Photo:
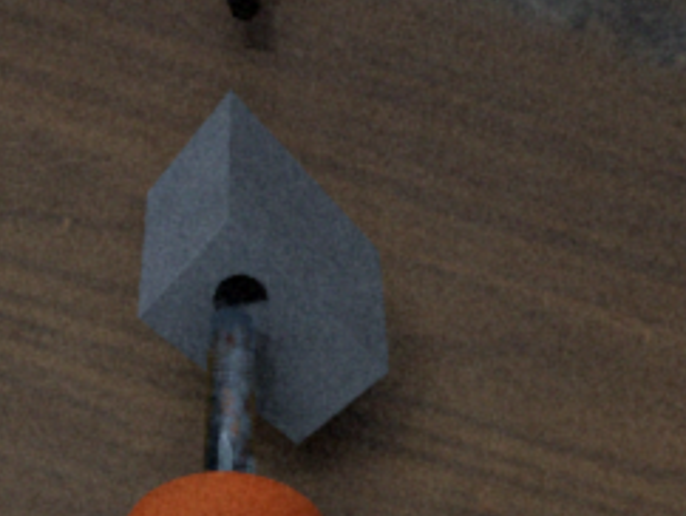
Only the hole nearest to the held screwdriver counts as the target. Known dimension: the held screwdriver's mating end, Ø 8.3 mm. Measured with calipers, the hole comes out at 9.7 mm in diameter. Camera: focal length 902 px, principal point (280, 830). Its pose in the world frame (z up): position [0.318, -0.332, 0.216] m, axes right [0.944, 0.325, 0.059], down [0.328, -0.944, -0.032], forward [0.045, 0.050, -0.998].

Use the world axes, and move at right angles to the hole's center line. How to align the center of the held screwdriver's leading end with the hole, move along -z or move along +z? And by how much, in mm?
1.9 mm +z

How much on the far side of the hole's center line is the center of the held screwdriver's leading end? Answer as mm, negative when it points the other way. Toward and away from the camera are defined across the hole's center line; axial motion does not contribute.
2.1

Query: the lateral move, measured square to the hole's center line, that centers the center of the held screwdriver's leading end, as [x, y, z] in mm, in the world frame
[1.2, 1.2, 1.9]

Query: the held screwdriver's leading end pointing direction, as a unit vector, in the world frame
[-0.29, 0.88, -0.38]

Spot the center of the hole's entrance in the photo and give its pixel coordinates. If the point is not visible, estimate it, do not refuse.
(241, 301)

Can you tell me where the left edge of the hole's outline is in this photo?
(213, 300)

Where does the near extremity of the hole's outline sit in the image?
(241, 274)

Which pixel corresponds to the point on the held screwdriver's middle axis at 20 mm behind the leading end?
(230, 410)

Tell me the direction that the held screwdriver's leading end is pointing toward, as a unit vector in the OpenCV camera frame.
[-0.01, -0.91, 0.41]

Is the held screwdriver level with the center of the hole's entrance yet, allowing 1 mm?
No

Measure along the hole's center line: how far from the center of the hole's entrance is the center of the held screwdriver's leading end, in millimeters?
4.2 mm

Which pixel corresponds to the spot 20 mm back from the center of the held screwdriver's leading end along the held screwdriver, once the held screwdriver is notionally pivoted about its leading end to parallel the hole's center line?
(230, 411)

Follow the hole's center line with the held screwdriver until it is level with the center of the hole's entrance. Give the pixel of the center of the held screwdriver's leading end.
(232, 312)
